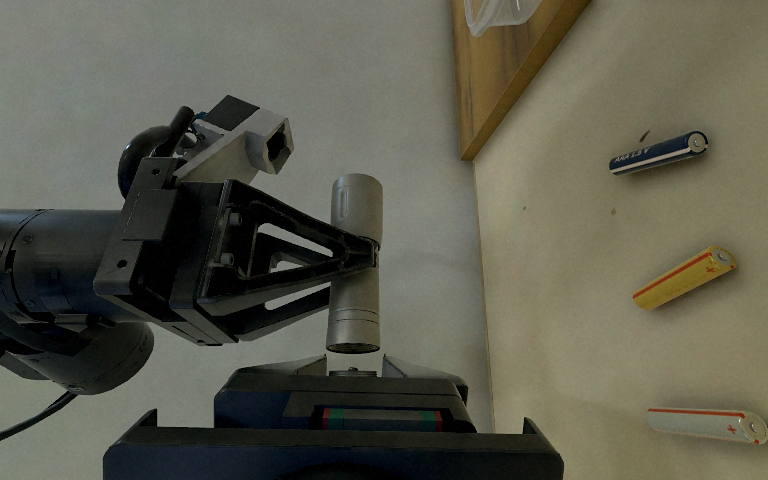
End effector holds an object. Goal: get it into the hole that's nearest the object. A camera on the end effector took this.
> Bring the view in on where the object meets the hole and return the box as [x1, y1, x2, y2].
[310, 310, 420, 420]
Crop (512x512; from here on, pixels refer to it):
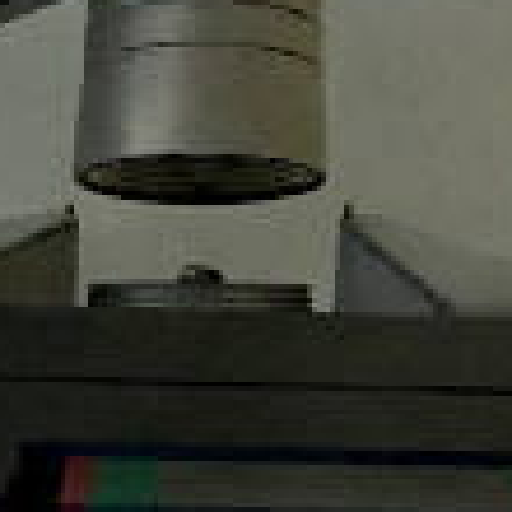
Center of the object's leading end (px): (201, 264)
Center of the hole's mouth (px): (201, 181)
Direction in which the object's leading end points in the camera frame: [0.00, -0.93, 0.38]
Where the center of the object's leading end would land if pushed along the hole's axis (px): (203, 194)
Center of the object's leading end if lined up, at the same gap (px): (199, 253)
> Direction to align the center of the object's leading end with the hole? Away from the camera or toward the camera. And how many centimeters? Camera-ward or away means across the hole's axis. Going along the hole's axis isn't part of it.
Hard to tell from this view: somewhere between 1.3 cm toward and 0.2 cm toward. A closer look or another angle would help.
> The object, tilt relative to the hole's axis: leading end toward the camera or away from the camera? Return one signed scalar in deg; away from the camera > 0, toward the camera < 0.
-7
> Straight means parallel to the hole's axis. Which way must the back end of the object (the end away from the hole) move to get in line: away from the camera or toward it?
Toward it
